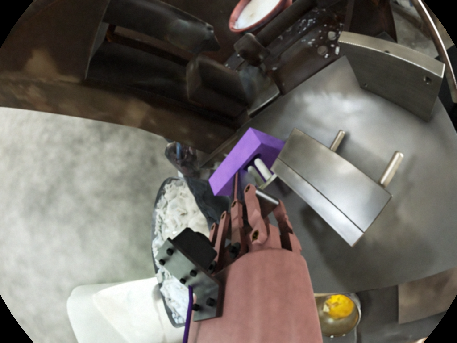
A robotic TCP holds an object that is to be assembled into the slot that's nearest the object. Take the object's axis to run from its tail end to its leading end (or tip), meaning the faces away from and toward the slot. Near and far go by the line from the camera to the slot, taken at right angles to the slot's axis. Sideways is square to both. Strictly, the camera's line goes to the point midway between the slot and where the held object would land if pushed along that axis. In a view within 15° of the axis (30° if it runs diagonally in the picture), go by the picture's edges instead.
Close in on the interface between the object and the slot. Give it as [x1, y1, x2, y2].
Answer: [190, 110, 290, 210]
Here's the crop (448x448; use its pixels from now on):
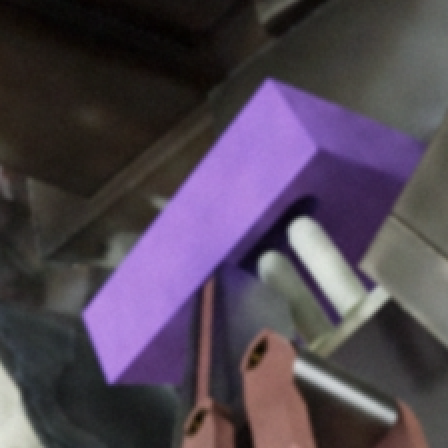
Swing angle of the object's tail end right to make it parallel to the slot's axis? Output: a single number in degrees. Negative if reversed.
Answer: -4
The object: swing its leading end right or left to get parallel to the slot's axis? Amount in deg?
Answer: right, 4 degrees
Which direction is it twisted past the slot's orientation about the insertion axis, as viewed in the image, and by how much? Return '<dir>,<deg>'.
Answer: clockwise,2
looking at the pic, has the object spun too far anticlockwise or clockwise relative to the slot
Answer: clockwise
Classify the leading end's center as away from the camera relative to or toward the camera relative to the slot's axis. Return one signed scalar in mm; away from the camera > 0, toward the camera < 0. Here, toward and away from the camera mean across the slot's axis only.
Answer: +0.5
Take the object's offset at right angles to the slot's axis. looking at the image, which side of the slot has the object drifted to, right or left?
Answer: left
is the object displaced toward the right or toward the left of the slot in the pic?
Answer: toward the left
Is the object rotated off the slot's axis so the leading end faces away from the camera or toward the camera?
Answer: toward
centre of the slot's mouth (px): (257, 257)
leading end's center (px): (253, 274)
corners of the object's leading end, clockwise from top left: (299, 214), (315, 216), (211, 327), (194, 327)
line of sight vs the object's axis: 65 degrees
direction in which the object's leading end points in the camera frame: [-0.45, -0.76, 0.48]
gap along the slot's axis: 3.5 mm
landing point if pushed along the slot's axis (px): (247, 264)
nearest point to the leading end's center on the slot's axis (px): (263, 267)
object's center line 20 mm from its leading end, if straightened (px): (284, 333)
